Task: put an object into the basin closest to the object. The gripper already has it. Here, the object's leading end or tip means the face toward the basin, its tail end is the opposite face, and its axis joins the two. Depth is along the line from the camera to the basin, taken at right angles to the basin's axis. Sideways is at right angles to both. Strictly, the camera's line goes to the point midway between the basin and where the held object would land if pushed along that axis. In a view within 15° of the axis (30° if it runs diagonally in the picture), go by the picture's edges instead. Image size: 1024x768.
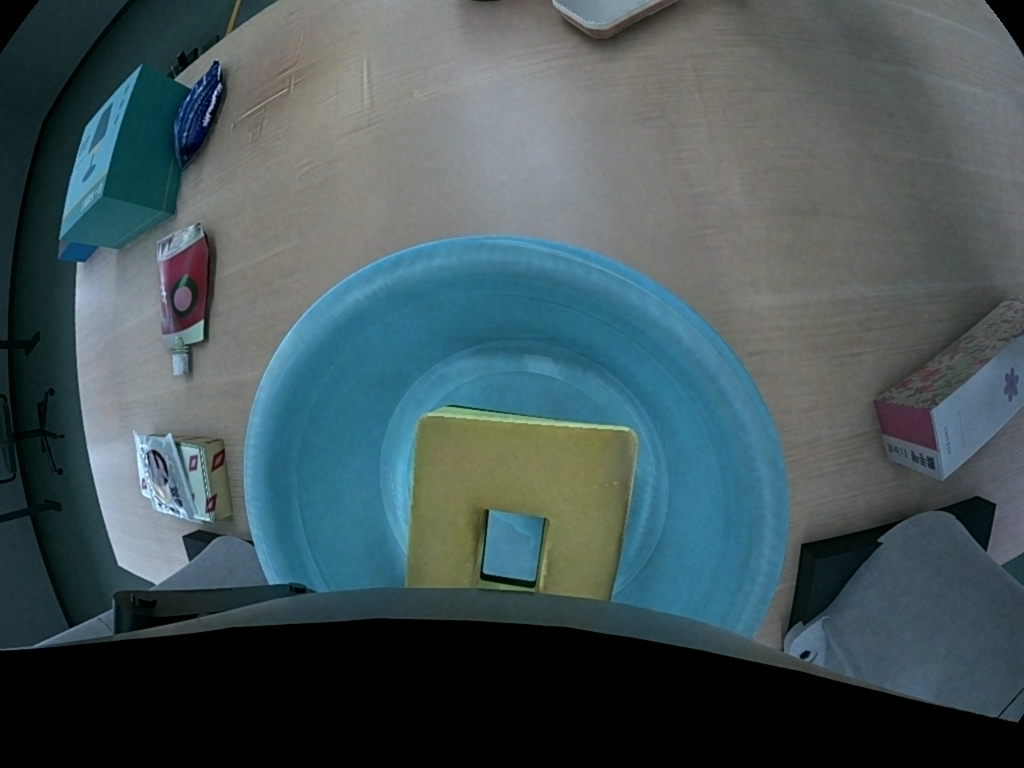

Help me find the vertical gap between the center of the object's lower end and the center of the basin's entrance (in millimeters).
10 mm
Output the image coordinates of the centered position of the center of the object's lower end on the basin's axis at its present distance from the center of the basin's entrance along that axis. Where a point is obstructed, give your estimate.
[467, 559]
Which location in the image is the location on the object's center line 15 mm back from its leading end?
[510, 561]
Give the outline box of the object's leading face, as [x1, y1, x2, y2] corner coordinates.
[422, 403, 621, 658]
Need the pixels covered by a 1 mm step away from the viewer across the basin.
2.0
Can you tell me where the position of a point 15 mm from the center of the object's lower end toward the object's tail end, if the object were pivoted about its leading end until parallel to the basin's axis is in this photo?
[504, 563]
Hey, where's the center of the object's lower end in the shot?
[513, 545]
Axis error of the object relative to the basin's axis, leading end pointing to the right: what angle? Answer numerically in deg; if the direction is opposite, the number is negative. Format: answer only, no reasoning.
-5
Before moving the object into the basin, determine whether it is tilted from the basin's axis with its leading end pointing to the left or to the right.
left
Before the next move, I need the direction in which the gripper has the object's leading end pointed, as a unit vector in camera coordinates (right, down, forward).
[0.08, 0.01, 1.00]
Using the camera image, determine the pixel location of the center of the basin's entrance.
[475, 548]
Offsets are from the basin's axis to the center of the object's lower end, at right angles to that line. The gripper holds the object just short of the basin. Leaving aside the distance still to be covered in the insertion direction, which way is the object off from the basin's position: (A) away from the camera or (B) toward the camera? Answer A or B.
B
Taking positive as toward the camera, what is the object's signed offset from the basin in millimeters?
+16 mm
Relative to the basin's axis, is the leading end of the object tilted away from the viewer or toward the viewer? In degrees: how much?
away, 8°
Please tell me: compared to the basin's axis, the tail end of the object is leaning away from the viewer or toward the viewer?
toward
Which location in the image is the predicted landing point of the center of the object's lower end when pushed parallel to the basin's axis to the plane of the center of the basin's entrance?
[519, 534]
